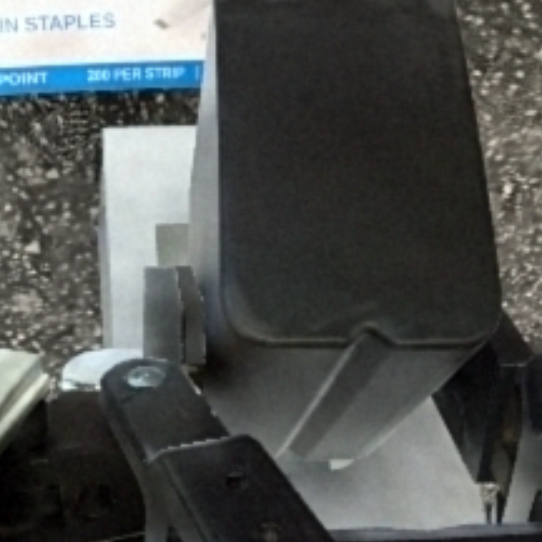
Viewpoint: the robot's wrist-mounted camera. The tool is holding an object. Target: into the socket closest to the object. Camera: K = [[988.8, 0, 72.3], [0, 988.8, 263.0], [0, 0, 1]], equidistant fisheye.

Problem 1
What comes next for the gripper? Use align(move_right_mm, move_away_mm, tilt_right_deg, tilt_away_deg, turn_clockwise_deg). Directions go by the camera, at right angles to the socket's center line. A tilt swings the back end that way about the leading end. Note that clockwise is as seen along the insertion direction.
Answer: align(-4.3, -1.9, -2, 8, -4)
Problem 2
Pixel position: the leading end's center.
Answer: [283, 321]
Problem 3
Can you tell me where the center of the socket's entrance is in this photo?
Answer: [256, 340]
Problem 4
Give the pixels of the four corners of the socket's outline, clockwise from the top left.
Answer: [154, 223], [327, 218], [367, 469], [170, 480]
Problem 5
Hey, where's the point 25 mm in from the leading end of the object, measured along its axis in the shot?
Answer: [304, 273]
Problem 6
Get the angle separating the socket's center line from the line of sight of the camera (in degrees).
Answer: 28
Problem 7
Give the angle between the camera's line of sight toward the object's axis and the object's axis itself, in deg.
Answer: 22
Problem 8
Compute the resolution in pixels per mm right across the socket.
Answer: 4.7
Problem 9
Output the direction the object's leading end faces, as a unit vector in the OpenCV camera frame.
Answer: [0.05, 0.39, 0.92]
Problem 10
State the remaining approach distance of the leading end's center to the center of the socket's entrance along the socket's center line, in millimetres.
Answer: 7 mm
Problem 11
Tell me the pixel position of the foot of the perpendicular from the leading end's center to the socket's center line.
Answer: [260, 323]
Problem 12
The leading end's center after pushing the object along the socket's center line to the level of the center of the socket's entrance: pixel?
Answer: [278, 337]
